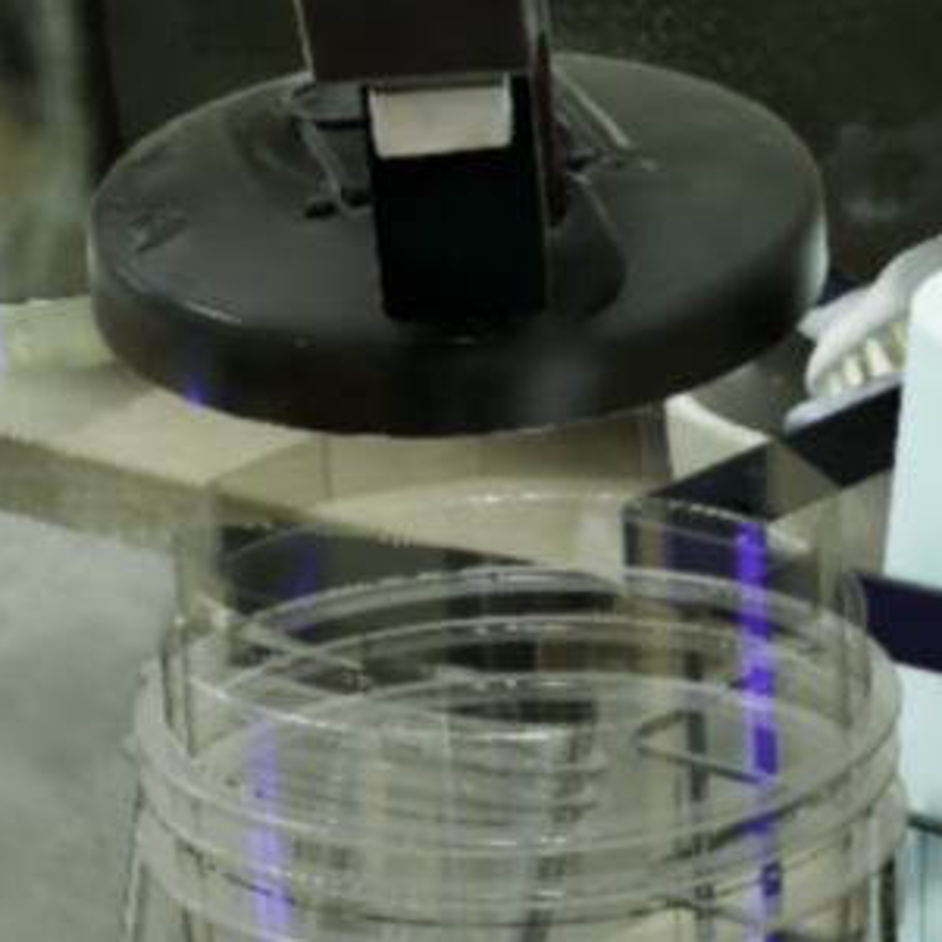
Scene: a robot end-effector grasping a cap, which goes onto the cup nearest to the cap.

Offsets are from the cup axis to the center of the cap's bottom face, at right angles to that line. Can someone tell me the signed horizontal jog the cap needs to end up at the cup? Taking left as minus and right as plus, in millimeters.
+5.0 mm
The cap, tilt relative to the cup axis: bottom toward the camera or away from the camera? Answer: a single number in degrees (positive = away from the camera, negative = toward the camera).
7
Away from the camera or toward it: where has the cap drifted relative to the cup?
Away from it
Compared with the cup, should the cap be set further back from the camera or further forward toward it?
Further forward
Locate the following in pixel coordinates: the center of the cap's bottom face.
(456, 279)
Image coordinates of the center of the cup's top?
(506, 512)
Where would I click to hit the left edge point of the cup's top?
(175, 528)
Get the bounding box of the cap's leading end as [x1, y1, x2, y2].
[91, 133, 827, 440]
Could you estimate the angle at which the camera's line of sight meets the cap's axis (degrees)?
66°
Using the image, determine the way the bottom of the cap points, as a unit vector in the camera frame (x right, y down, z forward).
[0.09, 0.90, 0.43]
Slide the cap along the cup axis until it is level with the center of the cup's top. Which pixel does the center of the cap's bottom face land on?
(468, 501)
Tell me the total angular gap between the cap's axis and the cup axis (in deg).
7°
